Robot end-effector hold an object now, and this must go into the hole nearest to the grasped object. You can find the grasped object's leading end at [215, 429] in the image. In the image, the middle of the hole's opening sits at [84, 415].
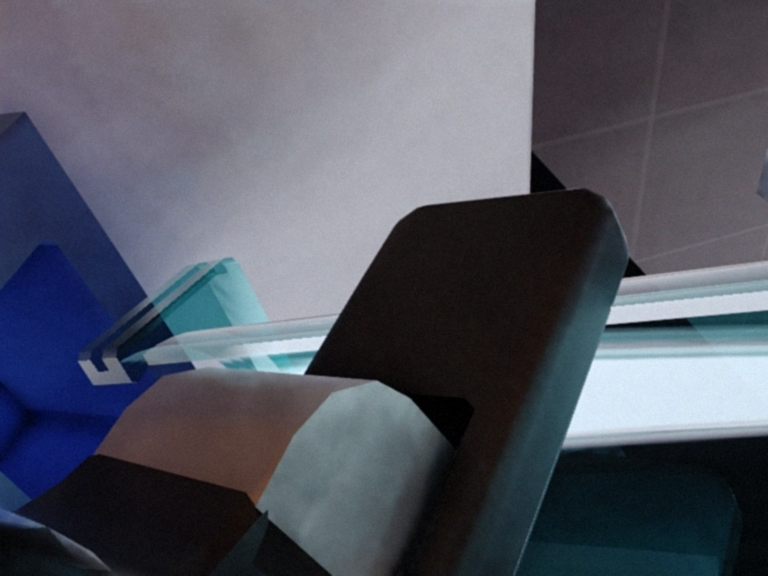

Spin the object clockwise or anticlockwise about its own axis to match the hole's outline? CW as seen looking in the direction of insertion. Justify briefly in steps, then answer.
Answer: Across its leading end, its midline runs from [140, 303] to [280, 537]
Matched to the hole, that would run from [115, 329] to [296, 509]
So it's rolled about 14° clockwise
Answer: anticlockwise
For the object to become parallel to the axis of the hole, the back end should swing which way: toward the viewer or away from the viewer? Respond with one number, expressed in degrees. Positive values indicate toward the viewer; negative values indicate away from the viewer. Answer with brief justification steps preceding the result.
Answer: If it were straight, the object would be seen about 56° from end-on
It's seen about 43° from end-on
Its back end leans 56 - 43 = 13° toward the viewer, so its leading end points away from the viewer
Answer: -13
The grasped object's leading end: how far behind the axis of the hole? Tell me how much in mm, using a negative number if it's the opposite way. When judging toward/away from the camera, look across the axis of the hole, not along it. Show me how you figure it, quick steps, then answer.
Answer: Leading end at [215, 429], hole at [84, 415]
Gap along the axis ≈ 19.6 mm
Pushed straight in, it lands at [106, 419]
Its miss has a component of 22.8 px away from the viewer
Scale that way ≈ 4.75 px/mm
Offset = 22.8 / 4.75 = 4.8 mm
Answer: 4.8
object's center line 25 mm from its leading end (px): [355, 427]
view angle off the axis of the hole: 47°
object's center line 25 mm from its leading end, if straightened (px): [377, 443]
